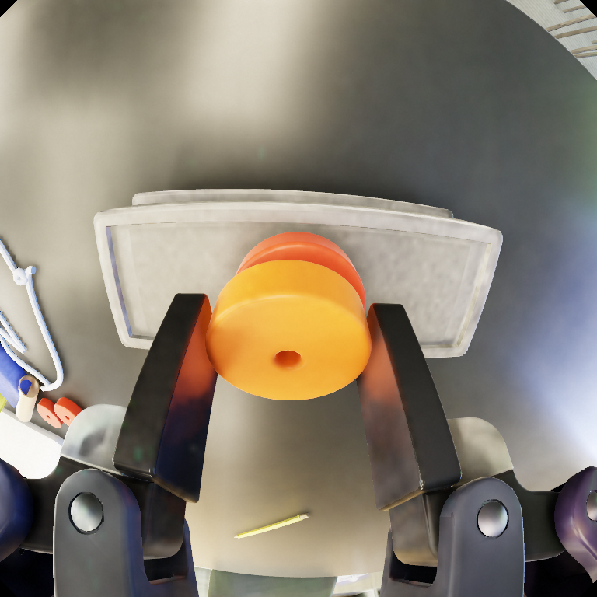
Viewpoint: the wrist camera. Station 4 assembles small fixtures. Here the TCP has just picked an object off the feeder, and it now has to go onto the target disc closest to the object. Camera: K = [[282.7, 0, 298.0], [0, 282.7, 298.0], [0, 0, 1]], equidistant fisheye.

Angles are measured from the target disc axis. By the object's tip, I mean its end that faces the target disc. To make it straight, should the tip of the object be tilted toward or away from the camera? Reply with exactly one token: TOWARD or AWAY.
AWAY
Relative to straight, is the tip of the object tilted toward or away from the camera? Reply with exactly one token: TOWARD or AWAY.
TOWARD
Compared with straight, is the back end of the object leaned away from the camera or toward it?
Away from the camera
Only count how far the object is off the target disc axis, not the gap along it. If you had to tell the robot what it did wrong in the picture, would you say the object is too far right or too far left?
I'd say it's too far left.
